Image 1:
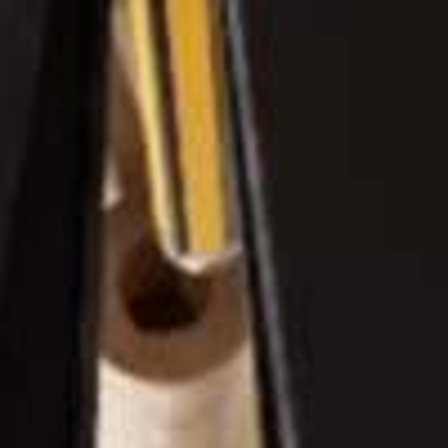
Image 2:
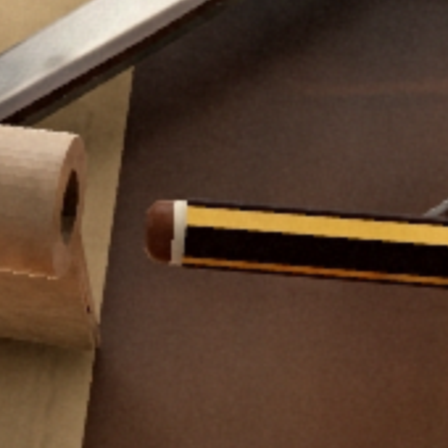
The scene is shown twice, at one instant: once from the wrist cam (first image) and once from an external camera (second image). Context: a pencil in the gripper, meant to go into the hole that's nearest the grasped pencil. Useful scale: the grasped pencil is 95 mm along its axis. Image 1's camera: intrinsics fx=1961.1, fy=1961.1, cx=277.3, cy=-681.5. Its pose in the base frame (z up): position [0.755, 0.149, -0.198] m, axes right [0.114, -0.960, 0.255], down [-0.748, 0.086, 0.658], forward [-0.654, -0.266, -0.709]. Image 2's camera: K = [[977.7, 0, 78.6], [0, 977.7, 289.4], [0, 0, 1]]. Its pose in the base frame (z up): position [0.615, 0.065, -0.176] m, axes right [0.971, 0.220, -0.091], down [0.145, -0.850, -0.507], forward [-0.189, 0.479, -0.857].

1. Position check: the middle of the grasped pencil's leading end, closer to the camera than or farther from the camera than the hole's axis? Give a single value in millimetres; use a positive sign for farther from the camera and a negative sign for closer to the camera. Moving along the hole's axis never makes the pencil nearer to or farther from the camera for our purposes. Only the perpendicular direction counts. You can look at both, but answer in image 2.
-1.8

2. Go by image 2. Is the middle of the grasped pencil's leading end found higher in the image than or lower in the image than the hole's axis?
lower

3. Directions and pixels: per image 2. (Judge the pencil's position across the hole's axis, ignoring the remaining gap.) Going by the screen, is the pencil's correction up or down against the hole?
The correction is up on the screen.

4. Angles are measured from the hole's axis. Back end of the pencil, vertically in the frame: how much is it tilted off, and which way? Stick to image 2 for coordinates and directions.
3.1°, up

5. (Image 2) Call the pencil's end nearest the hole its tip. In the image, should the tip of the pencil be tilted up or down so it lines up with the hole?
up

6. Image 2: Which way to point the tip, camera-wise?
Away from the camera.
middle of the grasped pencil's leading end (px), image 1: [202, 238]
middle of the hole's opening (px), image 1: [166, 281]
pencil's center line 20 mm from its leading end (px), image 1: [190, 101]
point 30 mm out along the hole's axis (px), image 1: [198, 99]
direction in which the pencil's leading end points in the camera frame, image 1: [0.02, 0.78, 0.62]
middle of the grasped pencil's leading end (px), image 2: [145, 229]
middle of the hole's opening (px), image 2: [70, 207]
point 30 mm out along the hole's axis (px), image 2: [356, 245]
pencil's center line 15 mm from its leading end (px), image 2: [291, 241]
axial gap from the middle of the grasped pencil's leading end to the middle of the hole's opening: 8.6 mm
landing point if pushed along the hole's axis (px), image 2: [64, 218]
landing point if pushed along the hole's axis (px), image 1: [192, 286]
